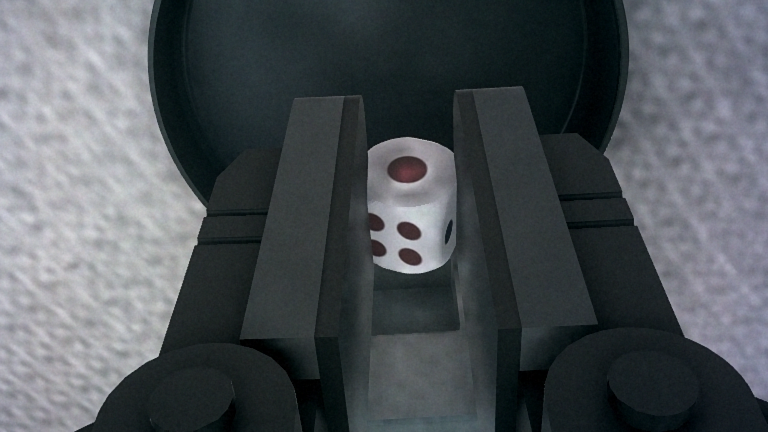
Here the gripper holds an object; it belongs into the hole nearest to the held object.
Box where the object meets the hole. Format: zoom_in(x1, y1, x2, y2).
zoom_in(210, 12, 630, 432)
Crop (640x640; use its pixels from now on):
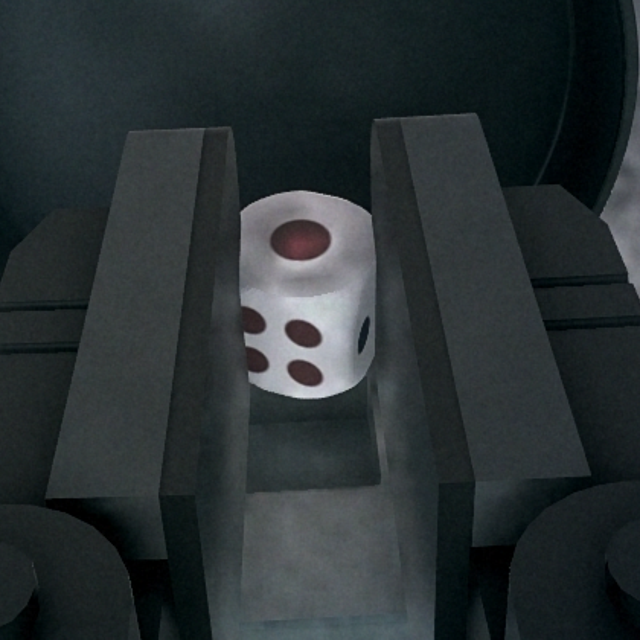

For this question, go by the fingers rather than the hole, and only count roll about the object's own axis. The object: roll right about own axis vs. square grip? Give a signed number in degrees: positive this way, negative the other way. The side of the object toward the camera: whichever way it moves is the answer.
-21

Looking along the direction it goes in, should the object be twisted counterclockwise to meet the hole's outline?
Yes.

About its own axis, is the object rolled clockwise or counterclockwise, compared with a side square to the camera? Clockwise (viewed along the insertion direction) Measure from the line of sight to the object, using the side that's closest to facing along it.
Clockwise

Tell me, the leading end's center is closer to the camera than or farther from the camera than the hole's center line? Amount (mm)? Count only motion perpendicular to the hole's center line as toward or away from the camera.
7 mm closer

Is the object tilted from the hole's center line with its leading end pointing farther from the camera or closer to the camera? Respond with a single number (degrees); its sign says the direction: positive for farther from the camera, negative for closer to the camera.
-1

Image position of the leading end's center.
(305, 345)

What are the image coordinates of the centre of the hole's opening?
(305, 432)

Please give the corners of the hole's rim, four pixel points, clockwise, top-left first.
(234, 382), (368, 374), (382, 485), (237, 493)

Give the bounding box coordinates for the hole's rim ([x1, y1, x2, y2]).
[234, 374, 382, 493]

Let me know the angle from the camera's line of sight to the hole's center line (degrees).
38

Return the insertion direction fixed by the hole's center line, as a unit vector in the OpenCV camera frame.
[0.05, 0.68, 0.73]

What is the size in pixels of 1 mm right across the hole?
11.0

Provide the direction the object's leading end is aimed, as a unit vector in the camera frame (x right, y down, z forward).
[0.05, 0.69, 0.72]

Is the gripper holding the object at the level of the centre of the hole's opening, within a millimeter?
No

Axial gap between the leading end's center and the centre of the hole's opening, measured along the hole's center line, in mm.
20 mm

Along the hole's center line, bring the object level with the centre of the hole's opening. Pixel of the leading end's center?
(311, 494)
